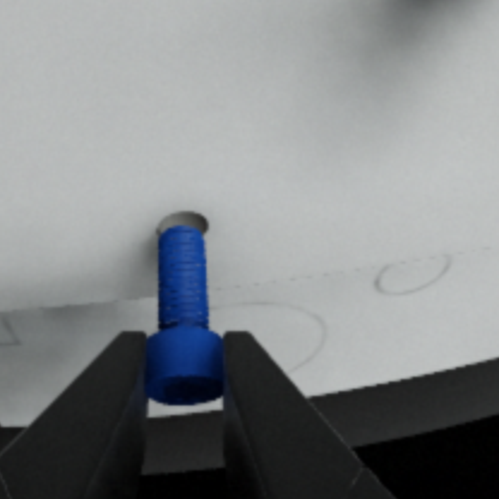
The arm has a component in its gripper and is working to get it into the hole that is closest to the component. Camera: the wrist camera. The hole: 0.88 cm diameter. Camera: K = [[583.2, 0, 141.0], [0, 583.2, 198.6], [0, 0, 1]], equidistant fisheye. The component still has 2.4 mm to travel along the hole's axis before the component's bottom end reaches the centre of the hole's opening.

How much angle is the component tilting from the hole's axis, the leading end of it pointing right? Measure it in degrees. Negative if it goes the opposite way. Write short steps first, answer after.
Leading end at (181, 239)
20 mm back along its center line: (184, 342)
If it were straight, that would be at (194, 342)
The difference has a component of 10.3 px left
At about 6.44 px/mm, that's 10.3 / 6.44 = 1.6 mm
Its rear end leans asin(1.6 / 20) = 5° that way, so its leading end points right
So: 5
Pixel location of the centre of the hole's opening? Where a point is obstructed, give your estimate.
(182, 228)
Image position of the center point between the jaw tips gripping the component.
(193, 345)
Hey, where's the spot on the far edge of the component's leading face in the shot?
(183, 253)
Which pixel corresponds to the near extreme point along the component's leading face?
(179, 225)
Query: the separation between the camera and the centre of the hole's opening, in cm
10.3 cm
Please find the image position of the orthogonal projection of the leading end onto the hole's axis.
(184, 239)
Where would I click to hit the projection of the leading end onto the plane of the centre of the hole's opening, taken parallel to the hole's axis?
(180, 229)
